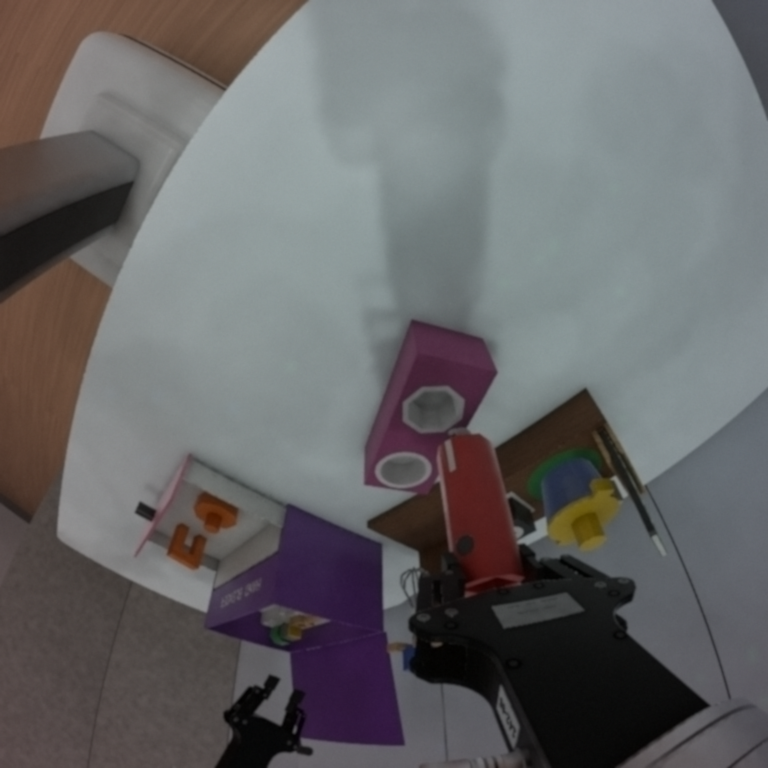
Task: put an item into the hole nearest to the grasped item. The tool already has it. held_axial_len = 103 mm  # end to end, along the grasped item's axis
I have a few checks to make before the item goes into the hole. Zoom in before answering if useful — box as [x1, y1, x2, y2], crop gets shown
[260, 350, 580, 670]
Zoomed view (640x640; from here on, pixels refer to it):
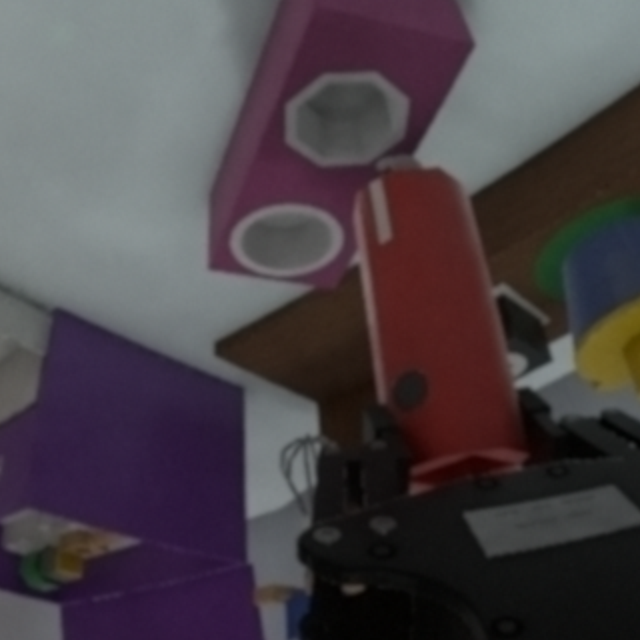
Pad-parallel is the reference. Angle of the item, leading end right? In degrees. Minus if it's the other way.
0
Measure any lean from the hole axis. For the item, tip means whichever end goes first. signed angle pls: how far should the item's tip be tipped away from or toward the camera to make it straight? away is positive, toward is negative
+6°
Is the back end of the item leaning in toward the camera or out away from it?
away
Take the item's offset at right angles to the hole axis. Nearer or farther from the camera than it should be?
farther
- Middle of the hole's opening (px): x=346, y=121
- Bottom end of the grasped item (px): x=400, y=164
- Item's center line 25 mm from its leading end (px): x=414, y=227
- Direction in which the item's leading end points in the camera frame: [-0.03, -0.68, 0.73]
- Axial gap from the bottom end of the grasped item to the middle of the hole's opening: 21.2 mm
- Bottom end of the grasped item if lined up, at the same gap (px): x=354, y=164
